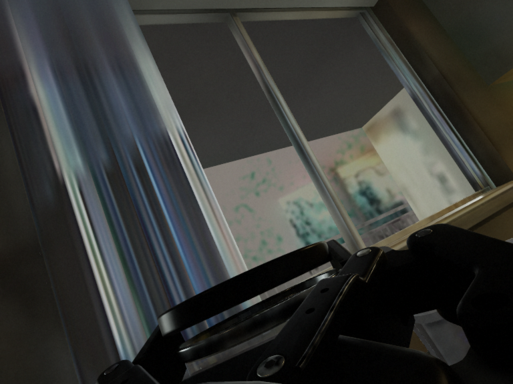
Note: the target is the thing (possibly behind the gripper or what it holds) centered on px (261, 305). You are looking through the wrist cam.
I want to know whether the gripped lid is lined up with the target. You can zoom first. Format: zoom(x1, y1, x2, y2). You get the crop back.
zoom(80, 104, 360, 384)
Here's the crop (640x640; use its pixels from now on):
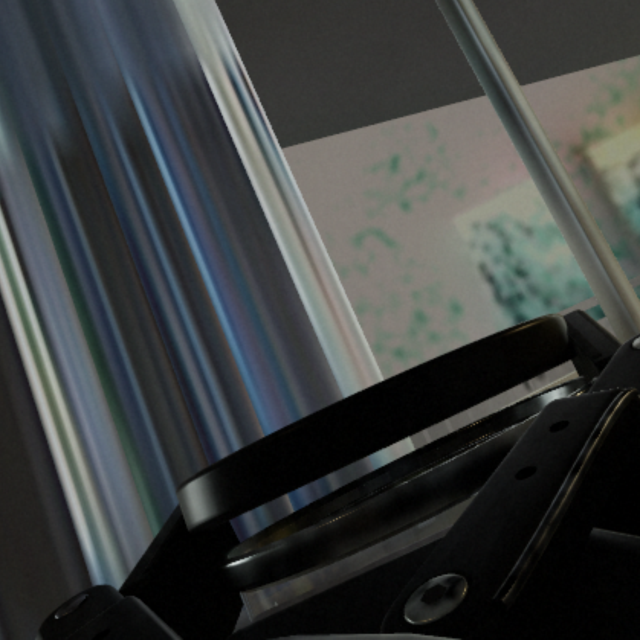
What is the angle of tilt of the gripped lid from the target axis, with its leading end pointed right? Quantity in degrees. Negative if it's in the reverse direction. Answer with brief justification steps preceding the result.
Leading end at (393, 441)
10 mm back along its center line: (373, 394)
If it were straight, that would be at (373, 394)
The difference has a component of 0.7 px right
At about 5.02 px/mm, that's 0.7 / 5.02 = 0.1 mm
Its tail end leans asin(0.1 / 10) = 1° that way, so its leading end points left
Final answer: -1
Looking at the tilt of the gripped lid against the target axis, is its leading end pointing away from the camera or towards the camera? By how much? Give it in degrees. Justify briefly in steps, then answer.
If it were straight, the gripped lid would be seen about 89° from end-on
It's seen about 90° from end-on
Its tail end leans 90 - 89 = 1° away from the camera, so its leading end points towards the camera
Final answer: 1 degree towards
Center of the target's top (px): (415, 460)
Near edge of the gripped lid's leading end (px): (392, 444)
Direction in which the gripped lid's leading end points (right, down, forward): [0.41, 0.87, -0.27]
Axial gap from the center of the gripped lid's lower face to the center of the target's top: 4.2 mm
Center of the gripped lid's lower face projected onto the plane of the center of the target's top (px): (402, 462)
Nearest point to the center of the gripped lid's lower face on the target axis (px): (405, 438)
